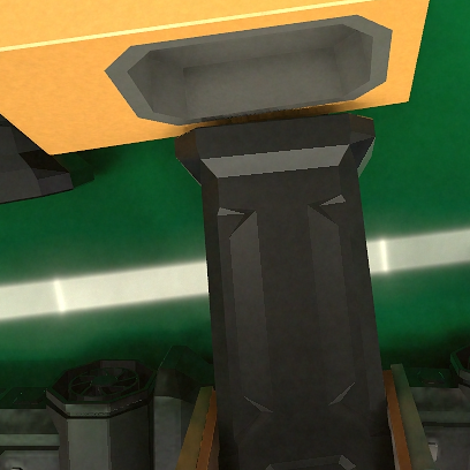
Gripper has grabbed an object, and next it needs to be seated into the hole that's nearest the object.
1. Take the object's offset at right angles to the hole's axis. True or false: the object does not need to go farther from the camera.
True

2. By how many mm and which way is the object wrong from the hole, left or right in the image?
3 mm right

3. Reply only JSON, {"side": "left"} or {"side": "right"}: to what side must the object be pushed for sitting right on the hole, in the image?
{"side": "left"}

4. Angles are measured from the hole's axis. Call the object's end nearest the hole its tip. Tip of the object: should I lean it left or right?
Left.

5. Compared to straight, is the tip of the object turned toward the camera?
Yes
